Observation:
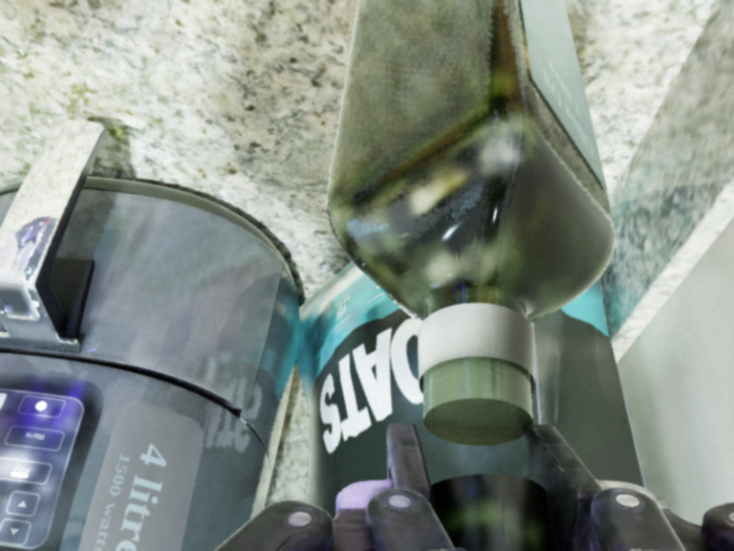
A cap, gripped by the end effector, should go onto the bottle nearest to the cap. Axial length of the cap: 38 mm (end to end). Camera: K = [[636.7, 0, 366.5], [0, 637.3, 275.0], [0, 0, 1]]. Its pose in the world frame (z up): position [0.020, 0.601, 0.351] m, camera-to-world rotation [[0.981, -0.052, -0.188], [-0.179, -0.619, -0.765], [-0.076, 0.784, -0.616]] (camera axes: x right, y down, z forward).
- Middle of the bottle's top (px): [477, 423]
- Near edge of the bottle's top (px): [476, 397]
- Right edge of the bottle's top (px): [533, 423]
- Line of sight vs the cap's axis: 69.3 degrees
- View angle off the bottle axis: 64.6 degrees
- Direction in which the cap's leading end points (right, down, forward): [0.00, -0.76, 0.65]
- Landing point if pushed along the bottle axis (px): [477, 422]

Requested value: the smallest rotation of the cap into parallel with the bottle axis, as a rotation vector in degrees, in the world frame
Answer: [2, -5, 0]

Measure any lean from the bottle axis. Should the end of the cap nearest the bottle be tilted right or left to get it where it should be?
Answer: right

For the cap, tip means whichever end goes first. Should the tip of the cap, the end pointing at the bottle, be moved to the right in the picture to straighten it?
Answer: Yes

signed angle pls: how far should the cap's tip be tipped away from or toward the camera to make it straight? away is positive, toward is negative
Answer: -1.7°

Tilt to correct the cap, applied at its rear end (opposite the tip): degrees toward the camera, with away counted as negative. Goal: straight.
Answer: -1.7°

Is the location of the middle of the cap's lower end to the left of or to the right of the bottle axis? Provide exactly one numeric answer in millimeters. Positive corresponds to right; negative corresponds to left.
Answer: -0.1

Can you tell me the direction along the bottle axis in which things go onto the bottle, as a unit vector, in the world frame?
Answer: [0.00, 0.00, -1.00]
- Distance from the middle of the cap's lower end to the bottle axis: 0.3 mm
